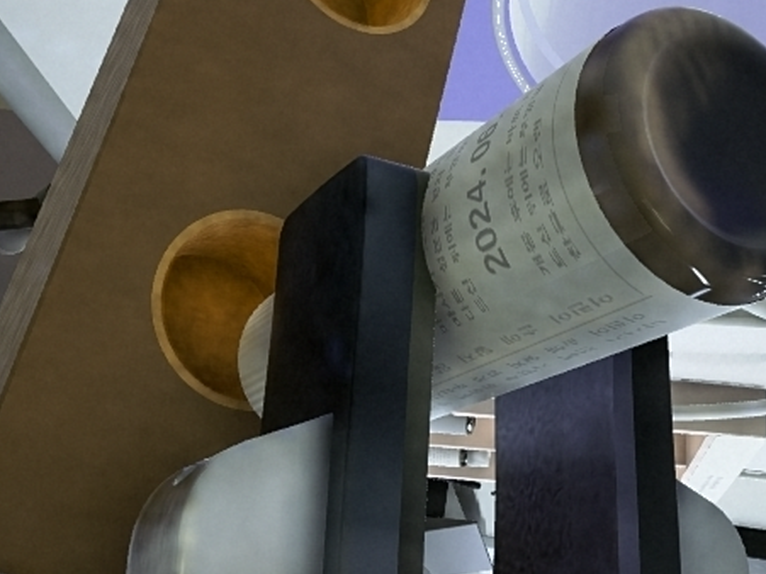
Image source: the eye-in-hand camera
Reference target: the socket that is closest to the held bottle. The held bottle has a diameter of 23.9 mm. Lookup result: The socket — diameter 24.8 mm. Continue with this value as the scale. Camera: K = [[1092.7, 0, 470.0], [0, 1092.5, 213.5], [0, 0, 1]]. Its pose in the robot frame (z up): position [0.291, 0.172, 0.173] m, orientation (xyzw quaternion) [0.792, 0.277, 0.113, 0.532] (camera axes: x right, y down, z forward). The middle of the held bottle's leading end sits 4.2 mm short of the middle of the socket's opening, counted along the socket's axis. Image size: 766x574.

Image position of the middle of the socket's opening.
(252, 307)
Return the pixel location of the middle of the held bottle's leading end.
(312, 364)
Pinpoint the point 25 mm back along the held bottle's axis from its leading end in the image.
(401, 316)
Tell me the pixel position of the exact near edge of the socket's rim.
(169, 343)
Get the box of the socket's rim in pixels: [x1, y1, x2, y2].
[160, 218, 336, 401]
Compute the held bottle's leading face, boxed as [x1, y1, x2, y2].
[235, 287, 383, 445]
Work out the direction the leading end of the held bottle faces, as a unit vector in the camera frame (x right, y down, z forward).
[-0.52, 0.33, 0.79]
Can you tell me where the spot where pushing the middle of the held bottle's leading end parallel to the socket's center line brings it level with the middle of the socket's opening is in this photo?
(298, 370)
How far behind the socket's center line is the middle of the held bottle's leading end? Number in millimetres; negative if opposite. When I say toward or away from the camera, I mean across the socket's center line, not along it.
2.4
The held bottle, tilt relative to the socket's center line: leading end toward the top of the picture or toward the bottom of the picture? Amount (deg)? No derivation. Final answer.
down, 3°
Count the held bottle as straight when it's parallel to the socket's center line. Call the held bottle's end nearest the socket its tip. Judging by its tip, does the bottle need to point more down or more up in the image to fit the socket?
up
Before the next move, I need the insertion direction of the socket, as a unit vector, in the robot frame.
[0.00, -1.00, 0.00]
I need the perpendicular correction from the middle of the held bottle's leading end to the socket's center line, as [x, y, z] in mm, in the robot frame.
[-8.1, 0.0, -6.5]
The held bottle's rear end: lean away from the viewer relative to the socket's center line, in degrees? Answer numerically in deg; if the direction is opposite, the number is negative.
-1
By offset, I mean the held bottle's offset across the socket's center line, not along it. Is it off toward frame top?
No
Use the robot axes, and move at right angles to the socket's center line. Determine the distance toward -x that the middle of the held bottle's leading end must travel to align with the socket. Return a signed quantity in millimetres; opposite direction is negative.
8.1
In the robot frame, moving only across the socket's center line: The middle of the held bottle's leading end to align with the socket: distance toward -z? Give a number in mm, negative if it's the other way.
6.5
